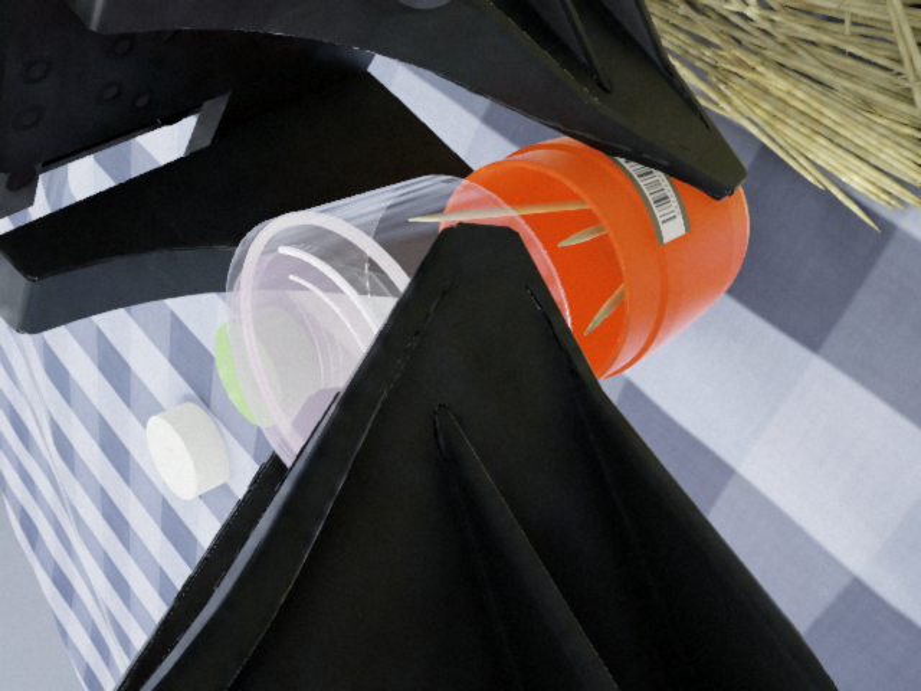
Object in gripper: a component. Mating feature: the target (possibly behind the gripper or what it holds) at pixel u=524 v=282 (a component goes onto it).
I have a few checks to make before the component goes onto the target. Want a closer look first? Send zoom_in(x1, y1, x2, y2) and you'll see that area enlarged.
zoom_in(220, 0, 720, 500)
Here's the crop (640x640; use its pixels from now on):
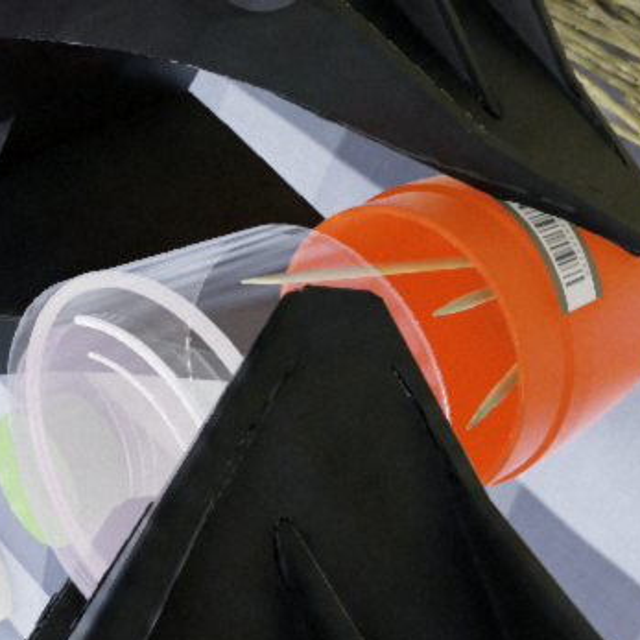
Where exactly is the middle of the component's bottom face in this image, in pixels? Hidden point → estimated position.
(307, 400)
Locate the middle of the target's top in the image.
(389, 362)
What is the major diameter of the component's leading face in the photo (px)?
357
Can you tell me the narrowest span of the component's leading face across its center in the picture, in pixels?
242
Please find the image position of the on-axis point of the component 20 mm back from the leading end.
(198, 452)
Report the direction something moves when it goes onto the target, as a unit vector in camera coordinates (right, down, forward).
[0.67, -0.33, 0.66]
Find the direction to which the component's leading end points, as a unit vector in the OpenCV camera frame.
[0.67, -0.35, 0.66]
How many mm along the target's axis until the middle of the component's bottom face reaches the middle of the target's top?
14.7 mm
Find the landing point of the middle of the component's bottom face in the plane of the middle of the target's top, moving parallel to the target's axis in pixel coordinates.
(375, 369)
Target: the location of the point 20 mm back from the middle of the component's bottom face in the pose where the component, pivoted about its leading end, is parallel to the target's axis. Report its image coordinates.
(197, 449)
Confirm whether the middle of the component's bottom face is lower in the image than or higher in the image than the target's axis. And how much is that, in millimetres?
0.2 mm lower
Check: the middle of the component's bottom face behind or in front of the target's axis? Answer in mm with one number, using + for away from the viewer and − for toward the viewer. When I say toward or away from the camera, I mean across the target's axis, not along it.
3.1
